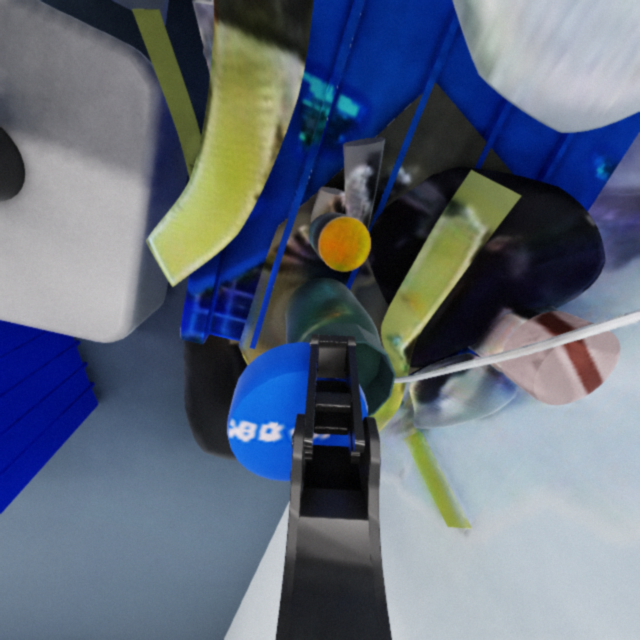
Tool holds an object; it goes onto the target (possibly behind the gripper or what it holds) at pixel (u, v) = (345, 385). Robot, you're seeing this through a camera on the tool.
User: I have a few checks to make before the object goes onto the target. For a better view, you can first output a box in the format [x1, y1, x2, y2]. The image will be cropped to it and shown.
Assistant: [110, 210, 480, 580]
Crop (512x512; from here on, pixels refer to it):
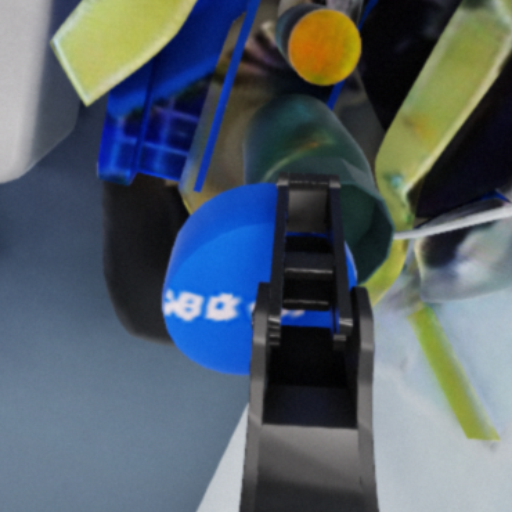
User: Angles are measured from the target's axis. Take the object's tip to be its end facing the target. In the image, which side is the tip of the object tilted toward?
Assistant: Left
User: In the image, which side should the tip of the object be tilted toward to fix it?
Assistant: Right
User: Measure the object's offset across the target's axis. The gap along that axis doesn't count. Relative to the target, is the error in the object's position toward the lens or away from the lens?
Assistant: Toward the lens
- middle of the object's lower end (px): x=259, y=259
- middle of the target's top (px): x=325, y=243
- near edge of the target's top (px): x=315, y=181
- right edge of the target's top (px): x=395, y=227
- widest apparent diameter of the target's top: 142 px
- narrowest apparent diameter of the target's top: 113 px
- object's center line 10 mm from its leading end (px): x=262, y=274
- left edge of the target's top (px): x=255, y=259
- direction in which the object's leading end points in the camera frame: [-0.18, -0.37, 0.91]
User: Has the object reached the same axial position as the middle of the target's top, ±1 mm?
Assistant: no
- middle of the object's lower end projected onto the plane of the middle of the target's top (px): x=258, y=246
